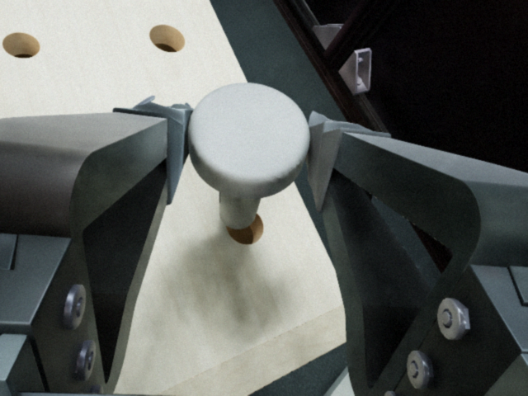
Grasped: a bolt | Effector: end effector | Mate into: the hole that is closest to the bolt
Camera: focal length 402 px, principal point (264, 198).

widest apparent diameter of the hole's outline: 39 px
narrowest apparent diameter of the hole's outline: 35 px
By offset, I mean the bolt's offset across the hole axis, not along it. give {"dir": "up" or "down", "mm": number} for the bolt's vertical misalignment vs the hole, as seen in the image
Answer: {"dir": "up", "mm": 4.0}
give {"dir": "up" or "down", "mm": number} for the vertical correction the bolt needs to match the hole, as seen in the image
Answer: {"dir": "down", "mm": 4.0}
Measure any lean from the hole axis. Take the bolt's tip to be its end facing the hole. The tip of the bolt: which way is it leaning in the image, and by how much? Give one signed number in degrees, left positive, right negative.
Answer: -14°
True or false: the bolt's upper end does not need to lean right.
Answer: false
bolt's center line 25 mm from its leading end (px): (242, 181)
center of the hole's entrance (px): (245, 225)
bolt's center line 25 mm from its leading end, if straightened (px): (260, 185)
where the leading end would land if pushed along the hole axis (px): (235, 214)
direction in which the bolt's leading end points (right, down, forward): [-0.12, 0.46, 0.88]
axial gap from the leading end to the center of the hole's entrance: 2.2 mm
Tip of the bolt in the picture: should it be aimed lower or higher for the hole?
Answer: higher
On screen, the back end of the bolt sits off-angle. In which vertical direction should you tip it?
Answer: Down
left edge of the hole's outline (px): (226, 222)
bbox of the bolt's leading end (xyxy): [219, 196, 255, 229]
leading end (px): (237, 212)
